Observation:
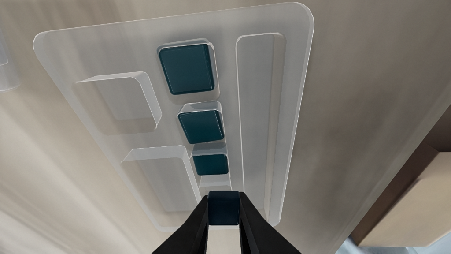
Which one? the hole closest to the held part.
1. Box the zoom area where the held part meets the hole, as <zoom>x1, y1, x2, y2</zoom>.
<zoom>170, 130, 270, 230</zoom>
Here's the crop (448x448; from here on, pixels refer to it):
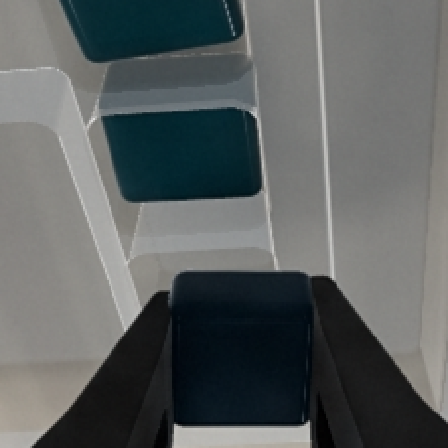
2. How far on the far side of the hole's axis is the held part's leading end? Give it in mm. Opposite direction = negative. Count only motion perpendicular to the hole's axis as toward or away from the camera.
-0.3
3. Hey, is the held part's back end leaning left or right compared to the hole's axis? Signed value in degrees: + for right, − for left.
0
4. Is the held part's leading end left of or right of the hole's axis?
Right
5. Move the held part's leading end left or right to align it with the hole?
Left
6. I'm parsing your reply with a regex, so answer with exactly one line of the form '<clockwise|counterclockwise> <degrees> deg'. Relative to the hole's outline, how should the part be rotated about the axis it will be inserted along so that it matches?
counterclockwise 7 deg
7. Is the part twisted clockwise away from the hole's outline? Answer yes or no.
Yes
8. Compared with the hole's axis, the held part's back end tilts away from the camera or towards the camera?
Towards
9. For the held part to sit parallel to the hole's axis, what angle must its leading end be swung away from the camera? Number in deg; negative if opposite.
-18
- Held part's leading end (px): (241, 322)
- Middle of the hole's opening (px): (207, 298)
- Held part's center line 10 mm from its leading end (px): (241, 375)
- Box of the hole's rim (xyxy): [122, 247, 285, 343]
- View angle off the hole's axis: 57 degrees
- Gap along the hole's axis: 4.0 mm
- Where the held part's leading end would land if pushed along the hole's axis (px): (241, 297)
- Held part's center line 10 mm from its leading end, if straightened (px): (240, 391)
